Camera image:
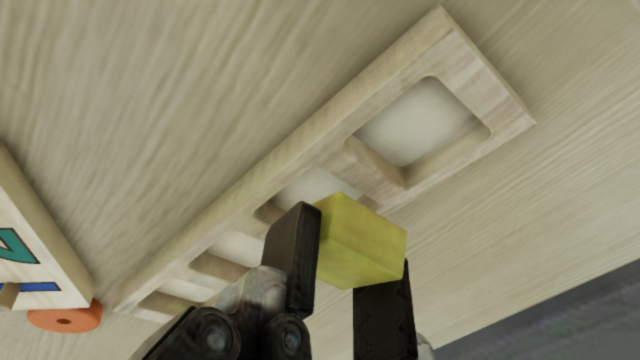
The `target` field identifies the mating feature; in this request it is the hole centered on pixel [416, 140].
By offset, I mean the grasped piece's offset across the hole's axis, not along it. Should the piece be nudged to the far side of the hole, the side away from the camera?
No
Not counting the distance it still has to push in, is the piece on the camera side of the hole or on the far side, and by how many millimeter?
On the far side, 12.9 mm.
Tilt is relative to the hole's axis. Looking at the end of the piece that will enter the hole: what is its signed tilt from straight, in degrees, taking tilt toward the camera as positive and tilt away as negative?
5°
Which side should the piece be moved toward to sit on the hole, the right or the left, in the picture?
right
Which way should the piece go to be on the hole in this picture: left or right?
right
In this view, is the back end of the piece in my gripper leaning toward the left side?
Yes
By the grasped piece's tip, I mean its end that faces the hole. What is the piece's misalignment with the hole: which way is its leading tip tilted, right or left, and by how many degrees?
Right, 18 degrees
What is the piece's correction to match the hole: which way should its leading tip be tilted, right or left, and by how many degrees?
Left, 18 degrees
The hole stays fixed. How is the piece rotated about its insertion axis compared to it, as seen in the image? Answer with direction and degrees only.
counterclockwise 6 degrees
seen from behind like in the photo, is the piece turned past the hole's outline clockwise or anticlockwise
anticlockwise
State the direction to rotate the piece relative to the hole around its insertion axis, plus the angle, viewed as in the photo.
clockwise, 6°
